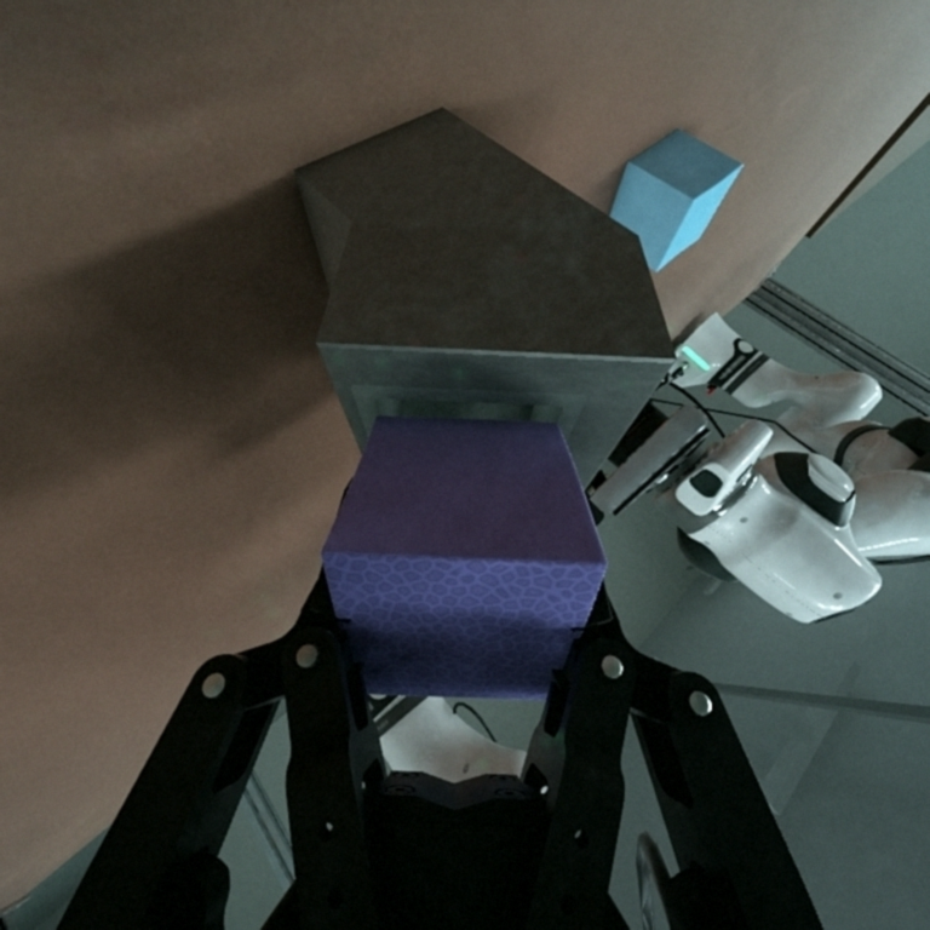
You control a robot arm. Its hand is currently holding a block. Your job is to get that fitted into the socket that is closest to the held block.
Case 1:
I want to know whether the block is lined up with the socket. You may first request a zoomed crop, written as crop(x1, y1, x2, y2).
crop(260, 360, 650, 750)
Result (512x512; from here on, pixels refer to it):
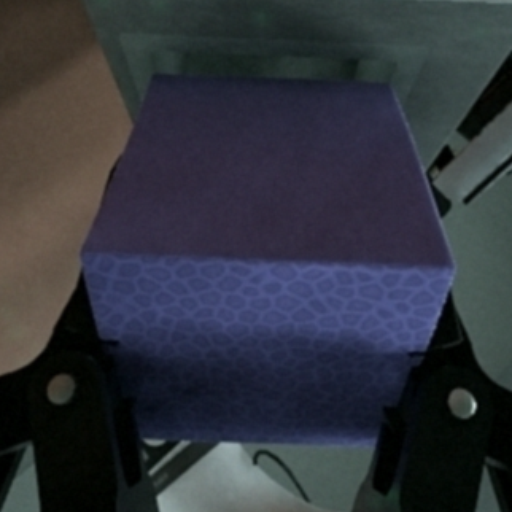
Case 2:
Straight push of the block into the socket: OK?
No. Swing the block's back end 26° away from the camera, pivoting on its leading end. Then slide it straight in.
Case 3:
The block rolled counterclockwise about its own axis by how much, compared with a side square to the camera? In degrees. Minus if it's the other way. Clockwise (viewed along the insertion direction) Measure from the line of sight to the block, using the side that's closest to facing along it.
-1
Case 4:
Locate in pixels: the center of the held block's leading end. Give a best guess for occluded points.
(267,171)
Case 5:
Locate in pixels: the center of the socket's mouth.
(270,120)
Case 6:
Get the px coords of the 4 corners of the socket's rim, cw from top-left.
(147,50), (399,61), (354,169), (179,162)
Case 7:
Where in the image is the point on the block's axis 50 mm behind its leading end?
(264,323)
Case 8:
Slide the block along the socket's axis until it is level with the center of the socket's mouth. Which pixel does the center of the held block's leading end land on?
(269,120)
